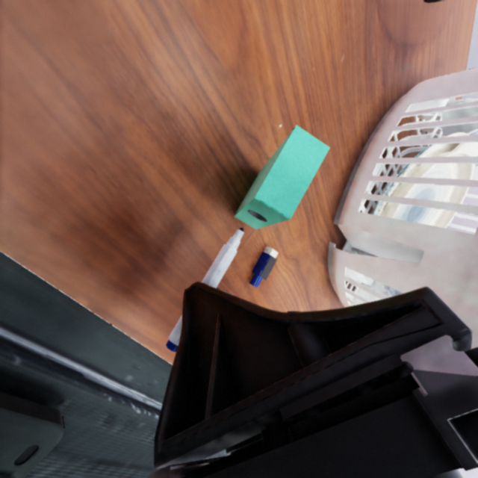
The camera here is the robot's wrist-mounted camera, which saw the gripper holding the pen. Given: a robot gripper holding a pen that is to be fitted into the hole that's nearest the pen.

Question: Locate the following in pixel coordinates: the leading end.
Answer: (242, 227)

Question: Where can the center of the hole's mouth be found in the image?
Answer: (257, 216)

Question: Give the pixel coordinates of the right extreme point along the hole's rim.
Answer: (266, 220)

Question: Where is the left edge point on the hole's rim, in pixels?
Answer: (249, 211)

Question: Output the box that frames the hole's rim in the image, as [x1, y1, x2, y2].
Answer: [249, 210, 266, 221]

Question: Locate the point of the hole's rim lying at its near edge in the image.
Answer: (258, 214)

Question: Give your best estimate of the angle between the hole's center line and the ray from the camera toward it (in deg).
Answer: 78

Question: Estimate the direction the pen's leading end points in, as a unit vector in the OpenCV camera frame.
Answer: [0.50, -0.85, 0.16]

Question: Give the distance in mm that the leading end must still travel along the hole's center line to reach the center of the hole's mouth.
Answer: 10.8 mm

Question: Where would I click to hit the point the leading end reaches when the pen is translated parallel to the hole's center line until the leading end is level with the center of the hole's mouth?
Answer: (250, 213)

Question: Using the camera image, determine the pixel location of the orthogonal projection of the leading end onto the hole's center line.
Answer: (249, 230)

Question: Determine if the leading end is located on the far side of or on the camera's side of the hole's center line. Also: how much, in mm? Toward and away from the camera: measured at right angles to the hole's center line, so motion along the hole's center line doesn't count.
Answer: Hard to tell from this view: somewhere between 0.0 mm and 13.0 mm to the far side. A closer look or another angle would help.

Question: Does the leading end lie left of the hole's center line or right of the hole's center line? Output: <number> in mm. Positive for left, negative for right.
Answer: 4.5

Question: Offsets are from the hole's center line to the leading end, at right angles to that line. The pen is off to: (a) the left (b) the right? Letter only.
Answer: a

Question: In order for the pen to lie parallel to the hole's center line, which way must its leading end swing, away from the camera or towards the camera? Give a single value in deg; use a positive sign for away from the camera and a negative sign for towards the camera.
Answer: -4

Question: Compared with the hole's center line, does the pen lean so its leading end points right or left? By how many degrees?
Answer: 1° right
